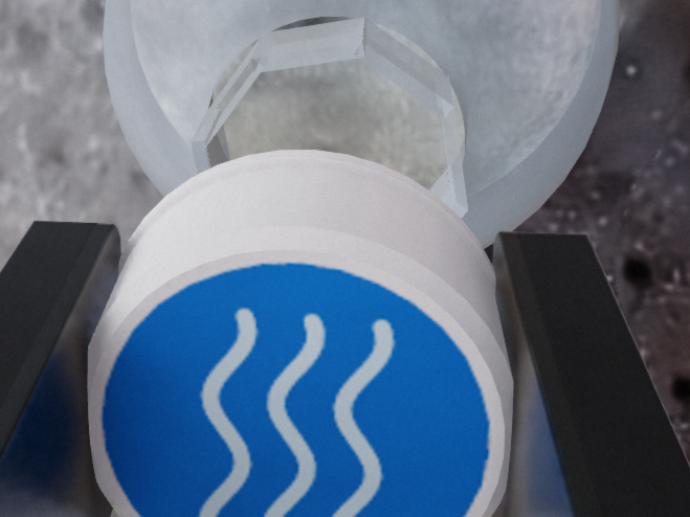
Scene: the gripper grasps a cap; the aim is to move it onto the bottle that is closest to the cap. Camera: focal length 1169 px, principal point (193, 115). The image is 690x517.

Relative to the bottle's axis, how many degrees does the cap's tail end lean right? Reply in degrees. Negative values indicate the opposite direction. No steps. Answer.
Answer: 2
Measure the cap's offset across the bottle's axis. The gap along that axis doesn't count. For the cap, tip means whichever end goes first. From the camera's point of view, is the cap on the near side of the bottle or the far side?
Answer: The far side.
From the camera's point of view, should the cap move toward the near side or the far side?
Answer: Toward the near side.
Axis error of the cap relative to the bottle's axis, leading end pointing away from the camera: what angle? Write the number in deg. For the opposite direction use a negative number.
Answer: -2
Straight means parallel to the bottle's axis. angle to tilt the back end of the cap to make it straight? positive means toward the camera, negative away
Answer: +2°
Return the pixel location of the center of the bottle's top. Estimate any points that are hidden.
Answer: (327, 175)
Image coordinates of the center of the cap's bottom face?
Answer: (302, 333)
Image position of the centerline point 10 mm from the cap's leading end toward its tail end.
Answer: (296, 403)
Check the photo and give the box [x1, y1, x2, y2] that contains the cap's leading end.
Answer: [108, 149, 506, 498]
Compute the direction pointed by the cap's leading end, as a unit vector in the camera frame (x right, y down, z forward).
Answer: [0.13, -0.33, 0.94]
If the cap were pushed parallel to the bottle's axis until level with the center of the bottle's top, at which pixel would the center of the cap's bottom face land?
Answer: (316, 241)
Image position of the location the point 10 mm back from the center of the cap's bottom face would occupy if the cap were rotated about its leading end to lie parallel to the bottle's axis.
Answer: (292, 399)
